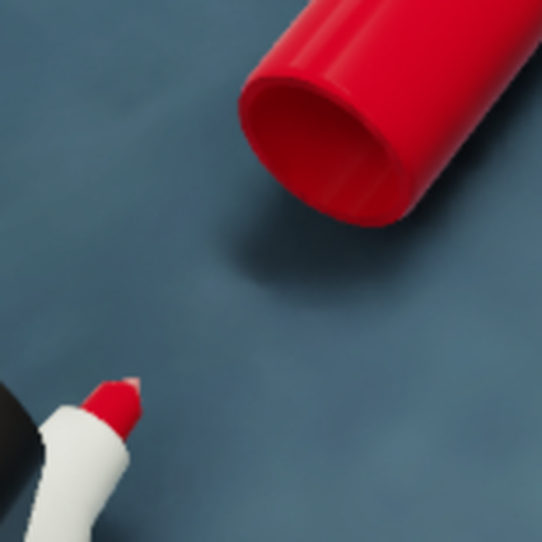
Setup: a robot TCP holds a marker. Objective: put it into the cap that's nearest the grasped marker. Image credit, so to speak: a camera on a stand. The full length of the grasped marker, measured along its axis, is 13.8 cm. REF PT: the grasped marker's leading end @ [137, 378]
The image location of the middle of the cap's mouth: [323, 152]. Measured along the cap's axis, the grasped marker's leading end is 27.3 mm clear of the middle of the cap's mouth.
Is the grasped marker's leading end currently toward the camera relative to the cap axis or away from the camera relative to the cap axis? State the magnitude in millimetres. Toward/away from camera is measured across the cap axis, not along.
toward, 2 mm
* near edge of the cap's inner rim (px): [353, 114]
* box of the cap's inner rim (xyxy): [249, 85, 398, 217]
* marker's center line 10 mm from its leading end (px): [65, 471]
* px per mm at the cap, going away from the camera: 6.5
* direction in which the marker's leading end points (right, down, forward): [0.55, -0.71, 0.45]
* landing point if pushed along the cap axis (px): [328, 139]
